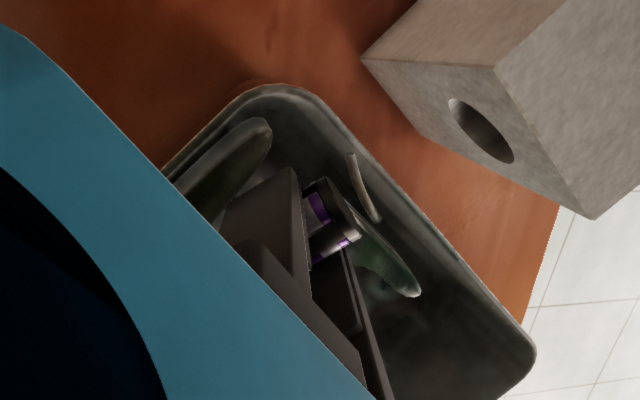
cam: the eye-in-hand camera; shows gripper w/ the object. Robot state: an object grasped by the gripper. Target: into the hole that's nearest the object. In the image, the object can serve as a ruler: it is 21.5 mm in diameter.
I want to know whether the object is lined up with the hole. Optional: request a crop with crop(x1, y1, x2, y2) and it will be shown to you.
crop(210, 0, 580, 370)
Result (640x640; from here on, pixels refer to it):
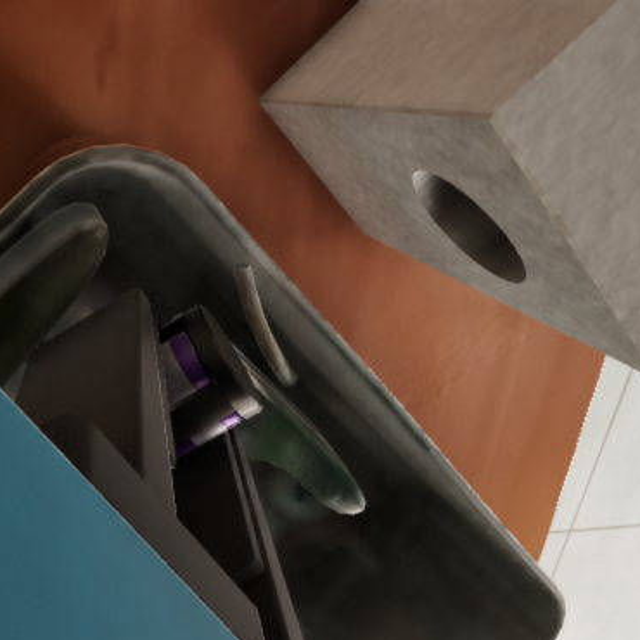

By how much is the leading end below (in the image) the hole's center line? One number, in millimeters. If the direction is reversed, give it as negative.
-10

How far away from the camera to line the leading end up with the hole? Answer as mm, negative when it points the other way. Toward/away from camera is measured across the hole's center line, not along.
-2

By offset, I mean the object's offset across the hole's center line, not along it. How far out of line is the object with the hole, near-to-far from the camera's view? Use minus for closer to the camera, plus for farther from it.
+2 mm
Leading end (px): (232, 355)
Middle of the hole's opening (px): (466, 227)
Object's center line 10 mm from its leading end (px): (184, 384)
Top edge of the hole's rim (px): (413, 173)
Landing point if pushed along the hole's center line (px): (419, 185)
